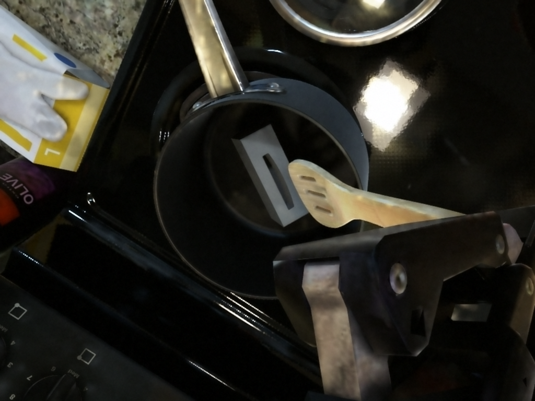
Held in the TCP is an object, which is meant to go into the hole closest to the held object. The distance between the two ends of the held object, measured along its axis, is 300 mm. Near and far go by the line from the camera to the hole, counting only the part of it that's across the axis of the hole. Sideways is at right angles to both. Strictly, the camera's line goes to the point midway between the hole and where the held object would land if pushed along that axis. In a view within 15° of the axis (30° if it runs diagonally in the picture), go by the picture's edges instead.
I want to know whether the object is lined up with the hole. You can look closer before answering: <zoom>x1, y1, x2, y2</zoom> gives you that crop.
<zoom>250, 100, 420, 270</zoom>
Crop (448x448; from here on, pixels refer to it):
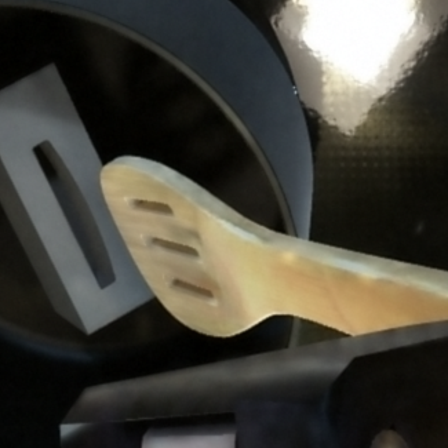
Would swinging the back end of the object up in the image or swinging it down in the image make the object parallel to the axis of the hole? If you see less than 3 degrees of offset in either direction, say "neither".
neither
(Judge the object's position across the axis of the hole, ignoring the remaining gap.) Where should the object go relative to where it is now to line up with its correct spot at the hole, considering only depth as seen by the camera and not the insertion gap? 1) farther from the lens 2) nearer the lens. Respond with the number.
2
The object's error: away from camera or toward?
Away from the camera.
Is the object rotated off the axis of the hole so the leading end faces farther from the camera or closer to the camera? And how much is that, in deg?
farther, 1 degree
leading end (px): (126, 230)
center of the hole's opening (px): (78, 214)
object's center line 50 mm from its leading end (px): (179, 247)
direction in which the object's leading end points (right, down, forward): [-0.25, -0.13, 0.96]
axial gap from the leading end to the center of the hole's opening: 10.4 mm
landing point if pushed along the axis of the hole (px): (117, 226)
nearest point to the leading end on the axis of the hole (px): (86, 217)
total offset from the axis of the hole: 14.5 mm
